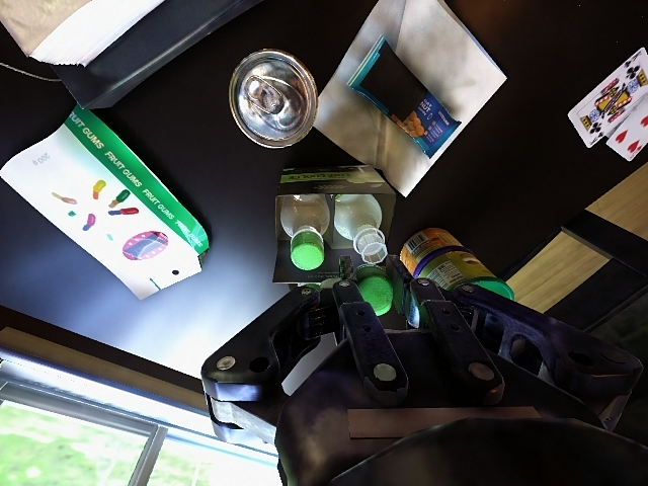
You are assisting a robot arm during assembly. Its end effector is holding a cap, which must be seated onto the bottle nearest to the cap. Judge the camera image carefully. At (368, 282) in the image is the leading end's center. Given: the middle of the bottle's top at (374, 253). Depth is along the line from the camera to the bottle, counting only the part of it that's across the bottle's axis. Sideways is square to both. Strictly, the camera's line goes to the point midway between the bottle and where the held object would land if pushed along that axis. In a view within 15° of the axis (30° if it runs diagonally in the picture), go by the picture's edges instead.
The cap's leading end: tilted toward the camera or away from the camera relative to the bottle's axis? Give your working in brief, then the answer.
If it were straight, the cap would be seen about 40° from end-on
It's seen about 23° from end-on
Its rear end leans 40 - 23 = 17° toward the camera, so its leading end points away from the camera
=> away

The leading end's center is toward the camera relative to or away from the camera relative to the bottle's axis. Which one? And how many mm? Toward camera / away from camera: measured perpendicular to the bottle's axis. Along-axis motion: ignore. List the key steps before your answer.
Leading end at (368, 282), bottle at (374, 253)
Gap along the axis ≈ 36.7 mm
Pushed straight on, it lands at (357, 252)
Its miss has a component of 6.8 px toward the camera
Scale that way ≈ 1.08 px/mm
Offset = 6.8 / 1.08 = 6.3 mm
=> toward, 6.3 mm

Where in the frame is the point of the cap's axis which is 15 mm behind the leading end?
(372, 292)

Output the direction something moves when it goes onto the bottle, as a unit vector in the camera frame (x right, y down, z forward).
[-0.08, -0.49, 0.87]
